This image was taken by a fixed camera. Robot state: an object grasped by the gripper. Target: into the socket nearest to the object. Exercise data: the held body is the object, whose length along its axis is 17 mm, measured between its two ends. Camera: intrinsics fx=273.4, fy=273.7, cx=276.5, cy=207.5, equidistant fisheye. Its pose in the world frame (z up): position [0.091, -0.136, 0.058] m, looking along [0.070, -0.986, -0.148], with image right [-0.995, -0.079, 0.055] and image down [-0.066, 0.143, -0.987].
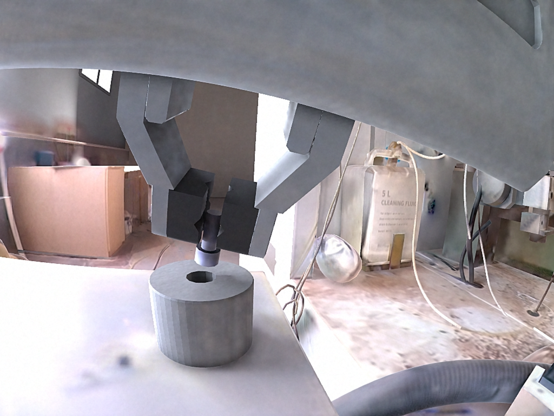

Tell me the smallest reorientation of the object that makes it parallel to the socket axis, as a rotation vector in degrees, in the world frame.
[6, 11, 0]
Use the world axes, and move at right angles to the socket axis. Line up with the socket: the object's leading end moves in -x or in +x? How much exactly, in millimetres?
+x, 1 mm
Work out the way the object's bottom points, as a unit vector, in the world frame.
[0.20, -0.11, -0.97]
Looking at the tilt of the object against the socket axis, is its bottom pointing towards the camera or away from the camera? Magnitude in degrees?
Away, 10 deg
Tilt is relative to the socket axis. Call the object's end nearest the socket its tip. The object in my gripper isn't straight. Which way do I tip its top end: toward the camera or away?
Away from the camera.
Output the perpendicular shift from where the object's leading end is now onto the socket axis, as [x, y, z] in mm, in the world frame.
[0.9, 3.1, 0.0]
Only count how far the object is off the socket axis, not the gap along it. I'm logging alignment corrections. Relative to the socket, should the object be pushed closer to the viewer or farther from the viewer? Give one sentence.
It should be pushed closer to the viewer.
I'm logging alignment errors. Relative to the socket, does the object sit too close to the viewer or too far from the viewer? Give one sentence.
It sits too far from the viewer.
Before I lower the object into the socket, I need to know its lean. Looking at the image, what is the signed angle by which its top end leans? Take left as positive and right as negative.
-9°
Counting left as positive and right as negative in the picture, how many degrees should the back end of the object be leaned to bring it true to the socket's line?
9°
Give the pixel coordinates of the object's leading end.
[206, 260]
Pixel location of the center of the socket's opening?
[201, 276]
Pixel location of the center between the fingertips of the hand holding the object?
[210, 238]
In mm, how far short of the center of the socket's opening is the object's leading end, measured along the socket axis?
5 mm
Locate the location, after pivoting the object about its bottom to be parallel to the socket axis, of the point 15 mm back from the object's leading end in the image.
[206, 215]
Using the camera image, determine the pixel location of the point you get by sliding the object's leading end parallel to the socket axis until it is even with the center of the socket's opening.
[206, 273]
